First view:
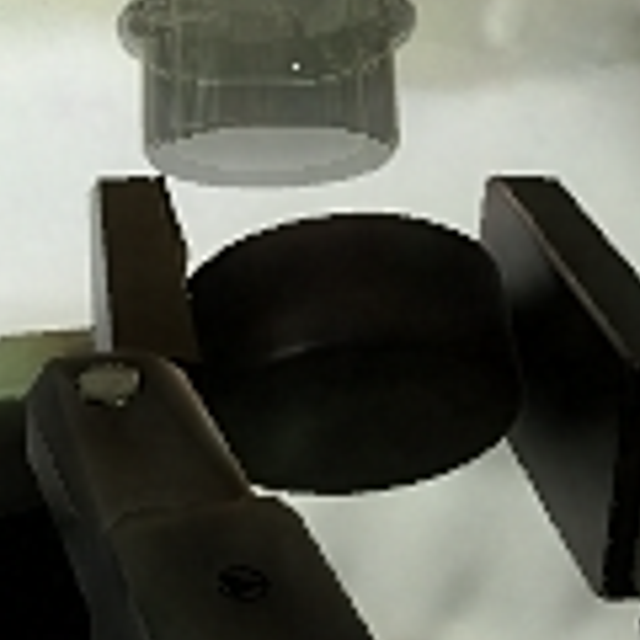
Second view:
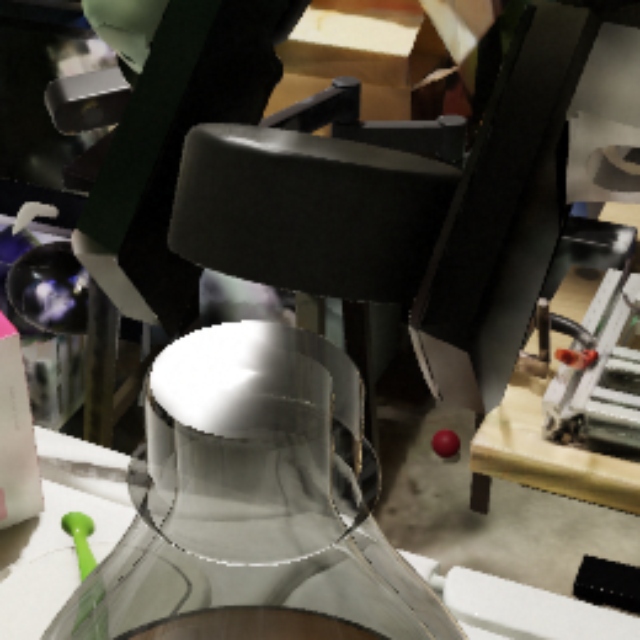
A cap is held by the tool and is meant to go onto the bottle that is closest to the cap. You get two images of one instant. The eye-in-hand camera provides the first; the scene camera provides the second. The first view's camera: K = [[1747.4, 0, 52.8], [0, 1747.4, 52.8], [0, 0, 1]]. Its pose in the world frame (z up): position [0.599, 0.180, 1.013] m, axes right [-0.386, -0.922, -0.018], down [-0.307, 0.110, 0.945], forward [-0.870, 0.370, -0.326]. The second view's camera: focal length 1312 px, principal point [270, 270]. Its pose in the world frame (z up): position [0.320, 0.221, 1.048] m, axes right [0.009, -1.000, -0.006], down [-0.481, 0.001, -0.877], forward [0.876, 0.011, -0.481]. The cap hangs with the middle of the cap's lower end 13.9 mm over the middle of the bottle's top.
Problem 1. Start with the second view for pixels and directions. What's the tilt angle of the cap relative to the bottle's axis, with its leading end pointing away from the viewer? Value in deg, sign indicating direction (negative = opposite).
-18
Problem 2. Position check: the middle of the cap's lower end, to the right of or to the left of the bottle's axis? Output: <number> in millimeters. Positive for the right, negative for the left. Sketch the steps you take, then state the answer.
Leading end at [308, 266], bottle at [252, 374]
Gap along the axis ≈ 13.9 mm
Pushed straight on, it lands at [307, 377]
Its miss has a component of 54.8 px to the right
Scale that way ≈ 9.04 px/mm
Offset = 54.8 / 9.04 = 6.1 mm
Final answer: 6.1
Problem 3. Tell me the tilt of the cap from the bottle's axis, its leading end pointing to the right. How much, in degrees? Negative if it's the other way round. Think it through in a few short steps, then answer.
Leading end at [308, 266]
10 mm back along its center line: [325, 173]
If it were straight, that would be at [309, 180]
The difference has a component of 17.0 px to the right
At about 9.73 px/mm, that's 17.0 / 9.73 = 1.7 mm
Its back end leans asin(1.7 / 10) = 10° that way, so its leading end points to the left
Final answer: -10
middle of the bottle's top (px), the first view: [268, 160]
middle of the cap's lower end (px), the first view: [337, 302]
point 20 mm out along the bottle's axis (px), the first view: [272, 370]
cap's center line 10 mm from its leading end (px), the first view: [351, 399]
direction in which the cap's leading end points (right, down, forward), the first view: [-0.02, -0.77, 0.64]
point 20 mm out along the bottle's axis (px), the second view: [250, 212]
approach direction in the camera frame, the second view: [0.01, 0.88, 0.48]
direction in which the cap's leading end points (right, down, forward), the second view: [-0.17, 0.97, 0.18]
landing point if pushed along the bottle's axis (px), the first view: [331, 157]
